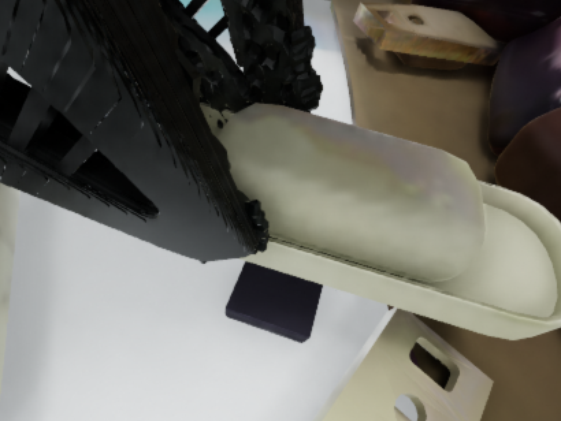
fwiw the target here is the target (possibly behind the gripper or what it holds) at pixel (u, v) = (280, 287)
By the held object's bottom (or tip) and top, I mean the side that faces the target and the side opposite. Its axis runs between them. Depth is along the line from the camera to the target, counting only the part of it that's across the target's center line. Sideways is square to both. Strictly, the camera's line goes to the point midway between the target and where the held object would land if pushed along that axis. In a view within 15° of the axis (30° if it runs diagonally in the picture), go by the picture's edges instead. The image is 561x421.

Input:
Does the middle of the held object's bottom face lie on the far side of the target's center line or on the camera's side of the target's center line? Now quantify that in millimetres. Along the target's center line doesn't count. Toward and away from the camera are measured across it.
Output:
Far side, 4.3 mm

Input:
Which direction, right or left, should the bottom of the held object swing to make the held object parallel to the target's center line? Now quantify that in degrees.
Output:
Left, 7°

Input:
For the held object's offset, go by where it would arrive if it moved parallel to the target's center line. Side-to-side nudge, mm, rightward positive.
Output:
2.8 mm

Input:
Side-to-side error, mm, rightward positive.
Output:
-2.8 mm

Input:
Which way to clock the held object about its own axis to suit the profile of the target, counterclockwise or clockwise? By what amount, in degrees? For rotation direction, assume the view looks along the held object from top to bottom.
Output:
Counterclockwise, 1°
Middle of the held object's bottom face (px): (302, 211)
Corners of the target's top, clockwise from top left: (253, 240), (328, 269), (311, 340), (223, 309)
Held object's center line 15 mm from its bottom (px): (316, 150)
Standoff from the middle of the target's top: 30.0 mm
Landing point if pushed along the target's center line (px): (277, 273)
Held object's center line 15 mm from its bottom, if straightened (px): (326, 155)
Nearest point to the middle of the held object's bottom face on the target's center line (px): (308, 230)
